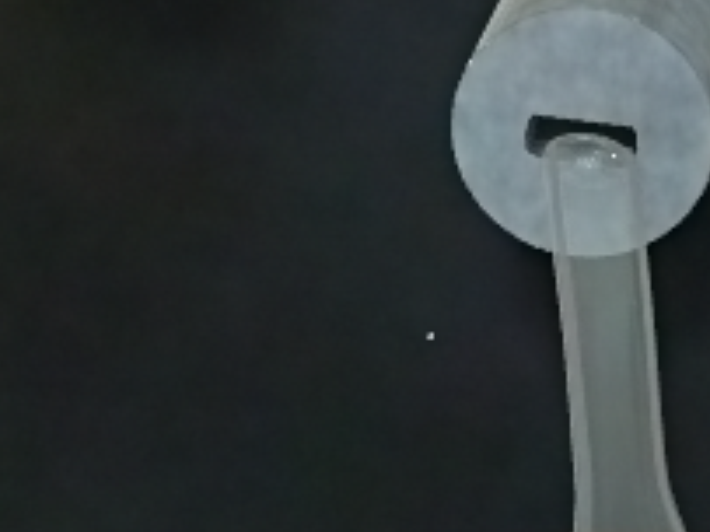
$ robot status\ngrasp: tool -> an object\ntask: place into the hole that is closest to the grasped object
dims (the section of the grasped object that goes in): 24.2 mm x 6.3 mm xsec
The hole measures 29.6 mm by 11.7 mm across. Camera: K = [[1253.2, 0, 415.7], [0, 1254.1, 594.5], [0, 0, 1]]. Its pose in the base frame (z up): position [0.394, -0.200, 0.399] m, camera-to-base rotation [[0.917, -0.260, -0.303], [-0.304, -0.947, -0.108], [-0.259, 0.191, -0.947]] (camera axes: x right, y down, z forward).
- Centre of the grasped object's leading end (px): [584, 140]
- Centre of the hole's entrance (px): [580, 141]
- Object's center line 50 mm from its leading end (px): [597, 233]
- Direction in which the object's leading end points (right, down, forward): [0.04, -0.69, 0.73]
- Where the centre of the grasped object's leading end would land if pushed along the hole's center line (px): [586, 134]
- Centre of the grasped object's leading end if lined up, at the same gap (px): [578, 147]

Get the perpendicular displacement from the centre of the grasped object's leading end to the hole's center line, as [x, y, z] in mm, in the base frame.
[-2.2, -0.8, -1.2]

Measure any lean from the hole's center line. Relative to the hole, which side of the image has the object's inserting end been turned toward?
Left

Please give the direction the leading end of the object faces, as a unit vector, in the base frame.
[0.00, 0.56, -0.83]

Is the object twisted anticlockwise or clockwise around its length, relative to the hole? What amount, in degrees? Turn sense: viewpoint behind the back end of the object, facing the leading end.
Clockwise, 3 degrees

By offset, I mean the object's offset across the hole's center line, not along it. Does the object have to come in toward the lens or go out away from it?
out

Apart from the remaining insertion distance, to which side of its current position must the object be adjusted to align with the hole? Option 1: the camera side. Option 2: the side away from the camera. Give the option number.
2

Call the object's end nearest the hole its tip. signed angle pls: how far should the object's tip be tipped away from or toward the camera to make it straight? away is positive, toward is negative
-8°

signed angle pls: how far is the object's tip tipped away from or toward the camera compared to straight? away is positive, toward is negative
+8°

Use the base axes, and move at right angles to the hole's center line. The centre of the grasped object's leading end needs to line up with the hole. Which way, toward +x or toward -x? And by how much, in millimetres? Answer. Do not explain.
-x, 2.2 mm
